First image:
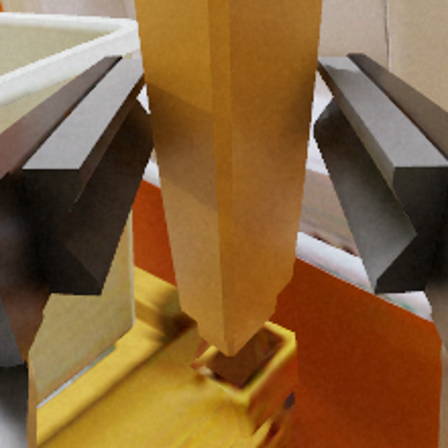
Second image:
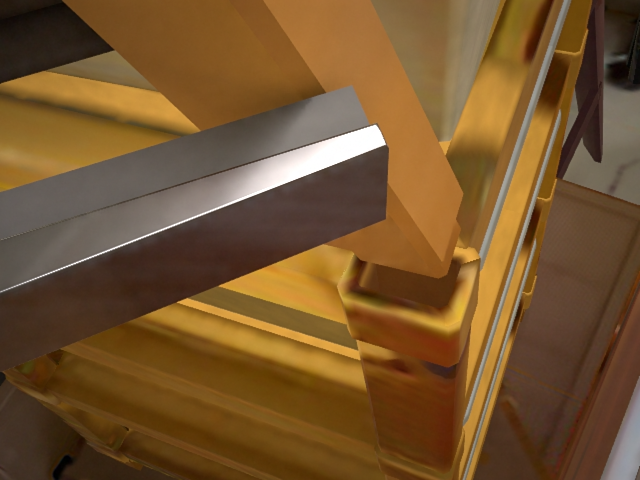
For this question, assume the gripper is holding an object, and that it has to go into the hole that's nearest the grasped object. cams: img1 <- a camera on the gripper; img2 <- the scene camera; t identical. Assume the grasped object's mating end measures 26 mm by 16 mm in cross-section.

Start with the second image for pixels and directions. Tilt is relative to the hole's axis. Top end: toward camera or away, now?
toward

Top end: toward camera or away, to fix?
away

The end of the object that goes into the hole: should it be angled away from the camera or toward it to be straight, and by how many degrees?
Toward the camera, 11°

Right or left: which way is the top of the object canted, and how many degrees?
Left, 13 degrees
